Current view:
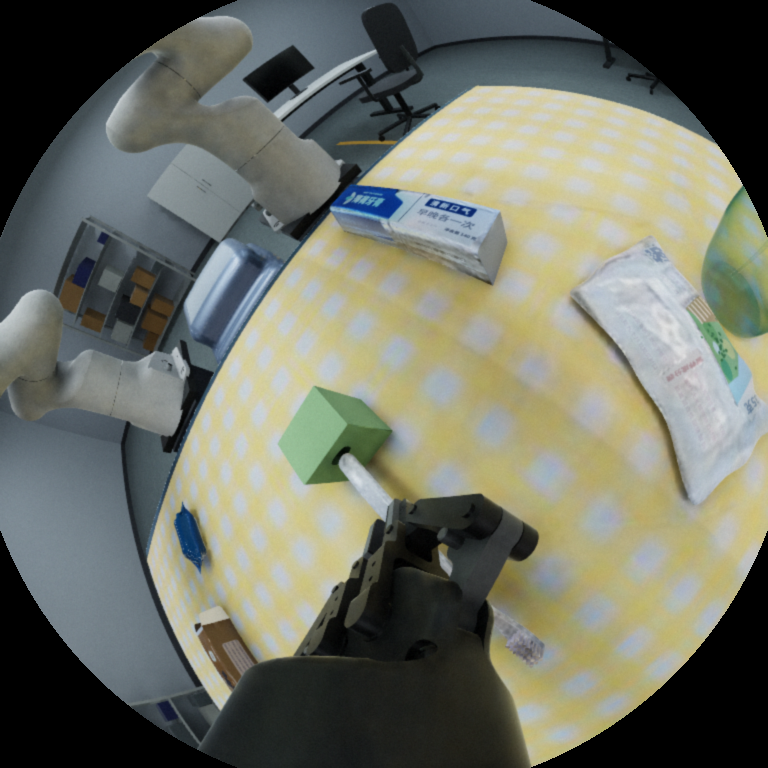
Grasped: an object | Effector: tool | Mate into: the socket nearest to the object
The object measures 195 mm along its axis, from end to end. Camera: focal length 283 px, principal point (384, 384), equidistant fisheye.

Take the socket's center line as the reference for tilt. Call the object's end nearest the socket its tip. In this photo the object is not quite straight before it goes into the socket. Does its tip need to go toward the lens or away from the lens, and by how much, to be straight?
Toward the lens, 3.4°
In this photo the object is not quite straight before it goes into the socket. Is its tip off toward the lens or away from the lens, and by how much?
Away from the lens, 3.4°
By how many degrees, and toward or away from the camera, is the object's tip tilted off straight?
3.4 degrees, away from the camera.
